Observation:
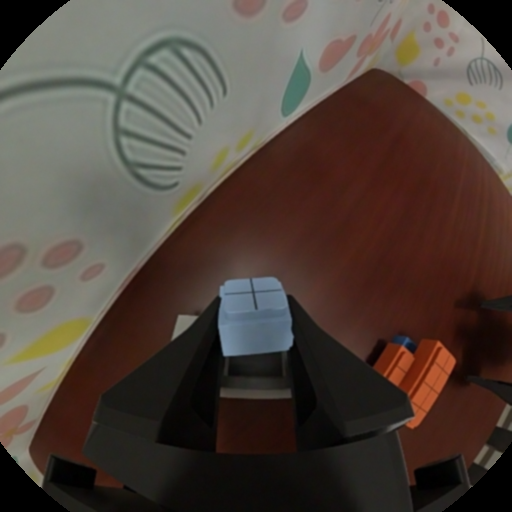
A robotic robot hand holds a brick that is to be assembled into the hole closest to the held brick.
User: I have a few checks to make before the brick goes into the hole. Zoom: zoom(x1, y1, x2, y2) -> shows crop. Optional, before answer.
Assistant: zoom(180, 270, 310, 400)
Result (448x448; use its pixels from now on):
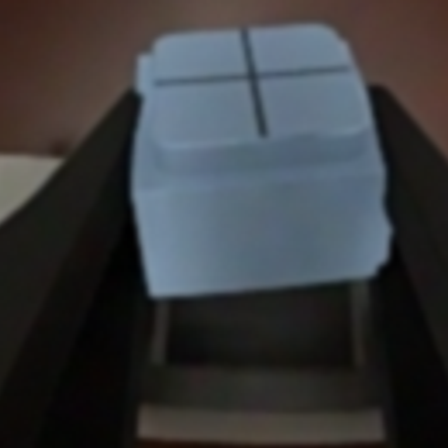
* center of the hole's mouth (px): (259, 276)
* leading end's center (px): (256, 210)
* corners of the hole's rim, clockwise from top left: (168, 193), (353, 195), (364, 366), (150, 363)
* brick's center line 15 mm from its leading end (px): (254, 131)
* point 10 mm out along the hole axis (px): (258, 248)
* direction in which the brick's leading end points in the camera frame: [0.02, 0.91, 0.40]
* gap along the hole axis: 16.7 mm
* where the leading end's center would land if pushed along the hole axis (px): (257, 261)

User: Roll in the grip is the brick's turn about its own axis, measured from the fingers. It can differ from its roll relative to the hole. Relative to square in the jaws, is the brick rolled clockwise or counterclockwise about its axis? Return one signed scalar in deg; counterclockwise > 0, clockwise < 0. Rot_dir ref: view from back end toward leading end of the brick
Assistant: 6

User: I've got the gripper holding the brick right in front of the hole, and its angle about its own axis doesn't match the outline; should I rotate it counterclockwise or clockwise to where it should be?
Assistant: Rotate it 8° clockwise.

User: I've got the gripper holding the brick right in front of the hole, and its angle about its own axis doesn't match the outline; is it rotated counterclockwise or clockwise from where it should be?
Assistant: It's rotated 8° counterclockwise from where it should be.

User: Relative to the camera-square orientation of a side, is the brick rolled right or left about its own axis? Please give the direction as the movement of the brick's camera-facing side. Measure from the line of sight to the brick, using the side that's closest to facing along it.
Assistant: right

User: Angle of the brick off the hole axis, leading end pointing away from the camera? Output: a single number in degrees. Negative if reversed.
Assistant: -15

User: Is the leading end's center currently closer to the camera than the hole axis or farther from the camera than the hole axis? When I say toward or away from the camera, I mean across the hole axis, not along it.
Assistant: farther
